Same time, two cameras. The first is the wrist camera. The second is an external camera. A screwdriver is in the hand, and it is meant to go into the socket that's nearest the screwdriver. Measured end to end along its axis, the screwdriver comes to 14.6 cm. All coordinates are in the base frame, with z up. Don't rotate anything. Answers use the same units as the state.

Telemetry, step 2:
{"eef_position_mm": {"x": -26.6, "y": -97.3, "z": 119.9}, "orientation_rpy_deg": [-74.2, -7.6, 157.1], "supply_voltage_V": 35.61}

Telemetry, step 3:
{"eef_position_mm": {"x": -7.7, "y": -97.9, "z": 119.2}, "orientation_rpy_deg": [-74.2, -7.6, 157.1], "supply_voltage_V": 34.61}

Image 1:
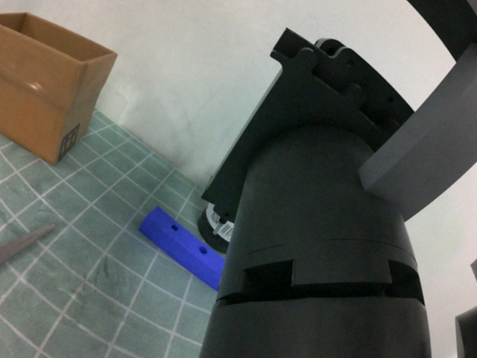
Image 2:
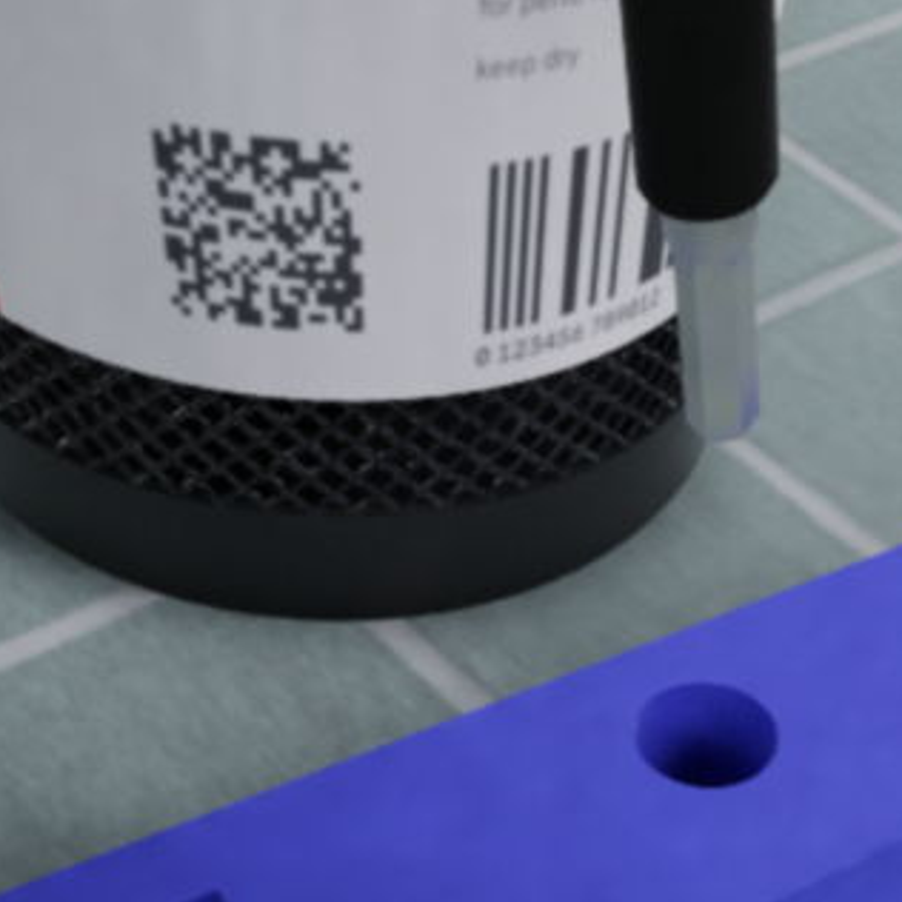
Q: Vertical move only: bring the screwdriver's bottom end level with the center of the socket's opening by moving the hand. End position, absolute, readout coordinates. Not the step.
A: {"x": -7.7, "y": -97.9, "z": 89.1}

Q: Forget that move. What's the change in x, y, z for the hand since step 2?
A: {"x": 18.9, "y": -0.6, "z": -0.7}
